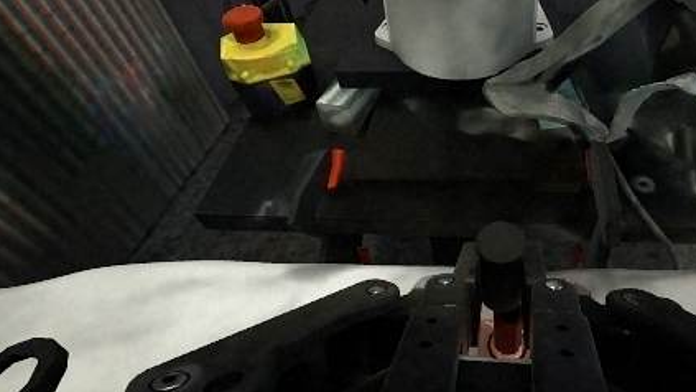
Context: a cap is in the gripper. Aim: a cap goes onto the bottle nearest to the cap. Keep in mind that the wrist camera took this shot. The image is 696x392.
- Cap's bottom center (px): (501, 292)
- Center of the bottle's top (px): (508, 313)
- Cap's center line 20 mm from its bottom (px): (501, 264)
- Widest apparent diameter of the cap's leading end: 44 px
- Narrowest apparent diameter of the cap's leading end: 39 px
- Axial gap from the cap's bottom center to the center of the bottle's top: 13.0 mm
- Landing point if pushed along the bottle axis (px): (501, 308)
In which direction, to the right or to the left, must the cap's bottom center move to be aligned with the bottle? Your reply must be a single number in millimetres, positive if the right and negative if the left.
+3.1
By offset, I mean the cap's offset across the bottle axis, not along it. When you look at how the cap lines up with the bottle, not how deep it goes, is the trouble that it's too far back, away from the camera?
Yes
